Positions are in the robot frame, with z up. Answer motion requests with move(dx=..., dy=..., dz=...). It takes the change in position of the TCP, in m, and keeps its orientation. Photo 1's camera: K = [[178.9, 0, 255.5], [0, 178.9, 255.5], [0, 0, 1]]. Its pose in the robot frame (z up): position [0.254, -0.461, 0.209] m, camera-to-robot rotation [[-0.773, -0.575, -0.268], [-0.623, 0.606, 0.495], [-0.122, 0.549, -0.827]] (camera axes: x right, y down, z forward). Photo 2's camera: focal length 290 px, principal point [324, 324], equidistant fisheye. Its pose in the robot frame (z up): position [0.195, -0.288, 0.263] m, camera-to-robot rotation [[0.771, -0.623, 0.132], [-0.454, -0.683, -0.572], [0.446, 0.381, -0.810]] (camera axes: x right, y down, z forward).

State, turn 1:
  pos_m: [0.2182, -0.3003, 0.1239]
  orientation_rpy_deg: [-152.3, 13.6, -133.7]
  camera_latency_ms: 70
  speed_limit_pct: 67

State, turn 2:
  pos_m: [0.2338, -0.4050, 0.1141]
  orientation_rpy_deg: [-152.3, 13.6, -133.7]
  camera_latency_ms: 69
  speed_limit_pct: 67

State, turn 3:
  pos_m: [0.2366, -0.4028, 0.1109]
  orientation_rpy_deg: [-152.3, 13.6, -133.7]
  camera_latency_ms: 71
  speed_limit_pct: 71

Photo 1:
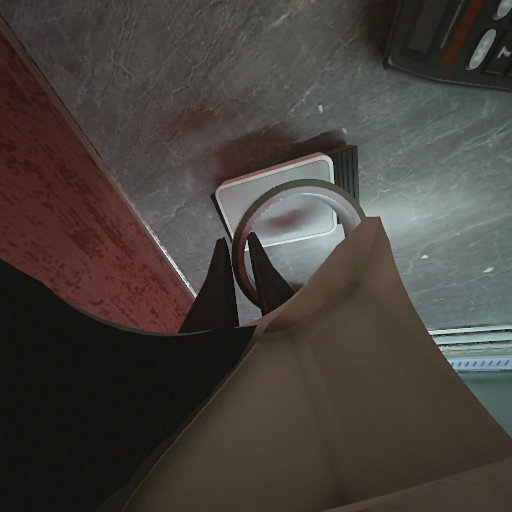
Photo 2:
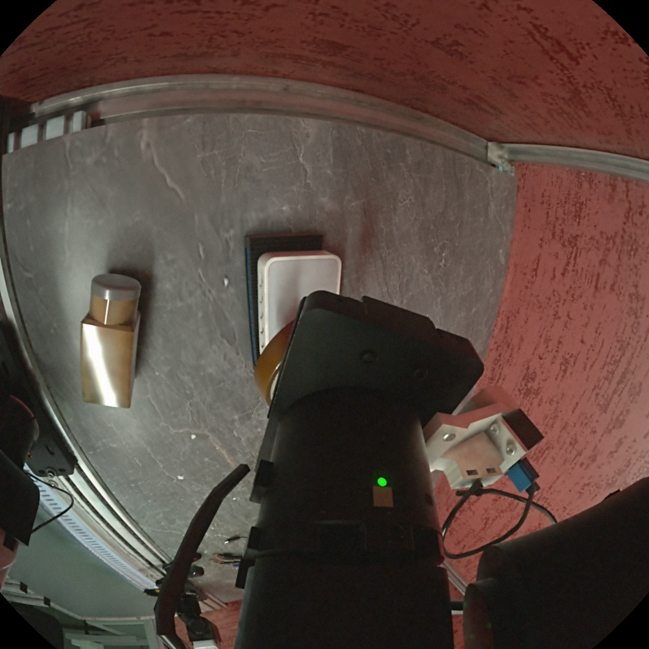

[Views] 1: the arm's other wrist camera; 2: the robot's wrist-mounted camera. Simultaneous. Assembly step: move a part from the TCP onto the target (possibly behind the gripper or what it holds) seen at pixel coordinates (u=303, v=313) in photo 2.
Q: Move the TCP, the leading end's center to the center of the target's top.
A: move(dx=0.0190, dy=0.0012, dz=-0.0477)
